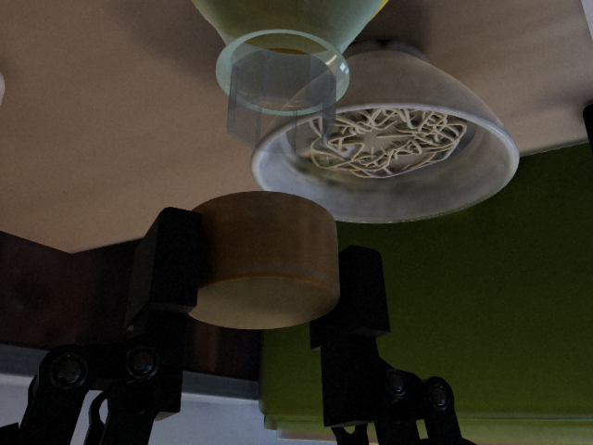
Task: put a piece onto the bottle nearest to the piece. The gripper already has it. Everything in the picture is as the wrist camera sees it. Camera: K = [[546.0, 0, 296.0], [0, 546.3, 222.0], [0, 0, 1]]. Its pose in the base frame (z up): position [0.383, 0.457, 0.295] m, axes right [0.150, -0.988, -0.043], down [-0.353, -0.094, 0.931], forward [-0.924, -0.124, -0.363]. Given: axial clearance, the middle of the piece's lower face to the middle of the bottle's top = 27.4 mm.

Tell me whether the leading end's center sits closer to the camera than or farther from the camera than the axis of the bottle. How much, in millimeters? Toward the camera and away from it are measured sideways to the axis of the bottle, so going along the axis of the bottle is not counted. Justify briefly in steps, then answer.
Leading end at (259, 230), bottle at (279, 128)
Gap along the axis ≈ 27.4 mm
Pushed straight on, it lands at (267, 115)
Its miss has a component of 11.9 px closer to the camera
Scale that way ≈ 2.35 px/mm
Offset = 11.9 / 2.35 = 5.1 mm
=> 5.1 mm closer
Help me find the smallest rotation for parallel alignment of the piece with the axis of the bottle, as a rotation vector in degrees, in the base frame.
[-4, -8, 0]
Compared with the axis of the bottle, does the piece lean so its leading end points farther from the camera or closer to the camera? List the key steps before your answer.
If it were straight, the piece would be seen about 70° from end-on
It's seen about 62° from end-on
Its tail end leans 70 - 62 = 8° closer to the camera, so its leading end points farther from the camera
=> farther
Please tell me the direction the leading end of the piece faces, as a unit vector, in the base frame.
[-0.14, 0.07, -0.99]
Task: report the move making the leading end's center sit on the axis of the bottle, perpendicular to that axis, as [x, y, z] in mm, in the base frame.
[-4.9, -3.3, 0.0]
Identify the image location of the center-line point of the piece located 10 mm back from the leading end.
(259, 276)
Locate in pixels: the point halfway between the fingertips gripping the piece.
(260, 263)
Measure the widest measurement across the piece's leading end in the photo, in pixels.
156
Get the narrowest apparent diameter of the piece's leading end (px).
73
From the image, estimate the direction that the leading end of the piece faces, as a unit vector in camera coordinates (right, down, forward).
[-0.05, -0.88, 0.48]
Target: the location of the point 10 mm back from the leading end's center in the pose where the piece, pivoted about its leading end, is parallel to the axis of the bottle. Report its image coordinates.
(255, 278)
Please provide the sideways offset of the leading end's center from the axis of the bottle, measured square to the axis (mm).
5.9
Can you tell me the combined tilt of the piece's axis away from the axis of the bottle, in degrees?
9
